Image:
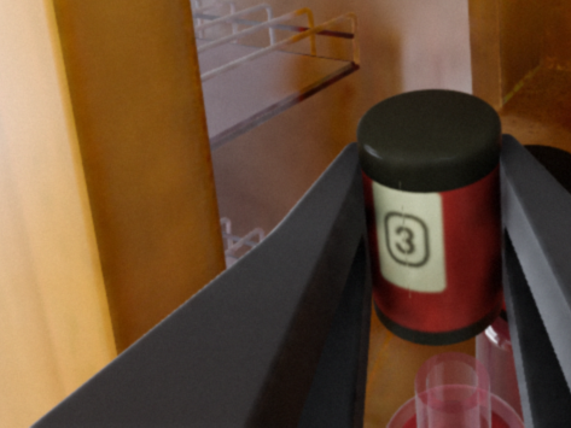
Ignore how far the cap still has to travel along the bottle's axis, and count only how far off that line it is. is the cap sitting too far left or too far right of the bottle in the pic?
too far left
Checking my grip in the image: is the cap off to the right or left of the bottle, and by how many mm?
Left, 1.5 mm
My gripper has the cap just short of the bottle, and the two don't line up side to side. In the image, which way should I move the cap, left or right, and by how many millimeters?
Right, 1.5 mm
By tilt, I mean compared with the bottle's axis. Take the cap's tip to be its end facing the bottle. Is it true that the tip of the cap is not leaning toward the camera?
Yes
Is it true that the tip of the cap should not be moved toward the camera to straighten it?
No
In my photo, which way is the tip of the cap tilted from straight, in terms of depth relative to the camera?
Away from the camera
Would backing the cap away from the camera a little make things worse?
No
